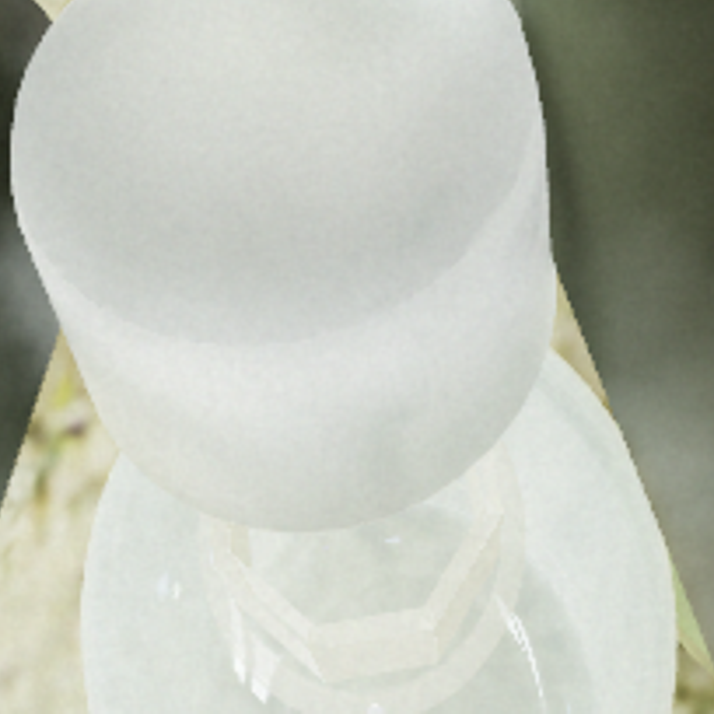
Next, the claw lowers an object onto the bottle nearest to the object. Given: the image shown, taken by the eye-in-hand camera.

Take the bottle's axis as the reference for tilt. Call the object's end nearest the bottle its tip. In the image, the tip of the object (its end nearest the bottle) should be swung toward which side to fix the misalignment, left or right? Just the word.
left
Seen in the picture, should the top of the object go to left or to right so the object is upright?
right
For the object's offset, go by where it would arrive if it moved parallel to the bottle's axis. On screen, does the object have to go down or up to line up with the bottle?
Down
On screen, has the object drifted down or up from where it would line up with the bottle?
Up
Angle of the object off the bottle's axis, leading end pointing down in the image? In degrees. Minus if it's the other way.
10.2
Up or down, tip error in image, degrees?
Down 10.2°
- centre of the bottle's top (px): x=349, y=471
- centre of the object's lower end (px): x=315, y=277
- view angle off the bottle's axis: 13.5 degrees
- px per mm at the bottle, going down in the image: 14.5
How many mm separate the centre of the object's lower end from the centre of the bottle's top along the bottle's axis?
Hard to tell when looking along the axis: about 22 to 35 mm. A look from the side would help.
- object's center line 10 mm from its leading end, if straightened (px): x=301, y=211
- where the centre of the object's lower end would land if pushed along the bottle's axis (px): x=346, y=430
